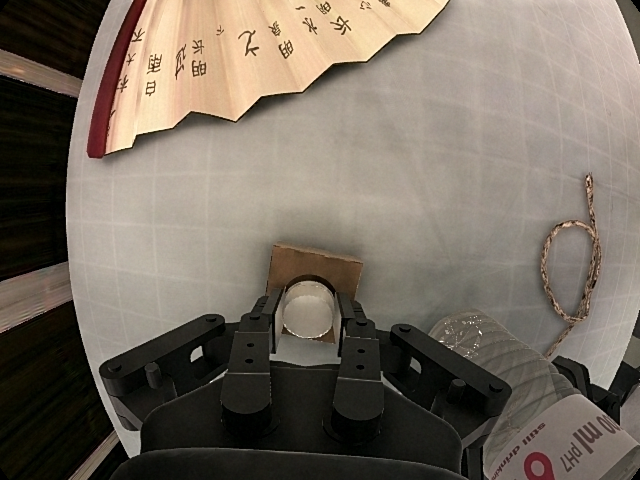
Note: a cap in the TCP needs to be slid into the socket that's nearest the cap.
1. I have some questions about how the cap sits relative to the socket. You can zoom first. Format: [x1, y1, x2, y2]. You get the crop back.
[260, 230, 370, 340]
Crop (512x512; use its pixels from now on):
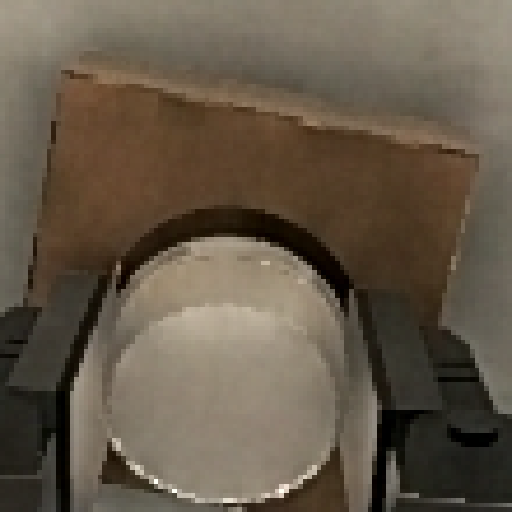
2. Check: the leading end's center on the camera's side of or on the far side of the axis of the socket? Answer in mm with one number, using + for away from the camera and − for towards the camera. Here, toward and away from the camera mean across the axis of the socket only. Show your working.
Leading end at (229, 350), socket at (232, 331)
Gap along the axis ≈ 2.5 mm
Pushed straight in, it lands at (230, 343)
Its miss has a component of 11.4 px away from the camera
Scale that way ≈ 7.01 px/mm
Offset = 11.4 / 7.01 = 1.6 mm
Final answer: 1.6
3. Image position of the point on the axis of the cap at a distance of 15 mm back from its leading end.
(225, 397)
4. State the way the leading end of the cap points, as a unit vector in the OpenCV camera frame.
[-0.01, -0.15, 0.99]
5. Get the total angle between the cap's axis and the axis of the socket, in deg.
2°
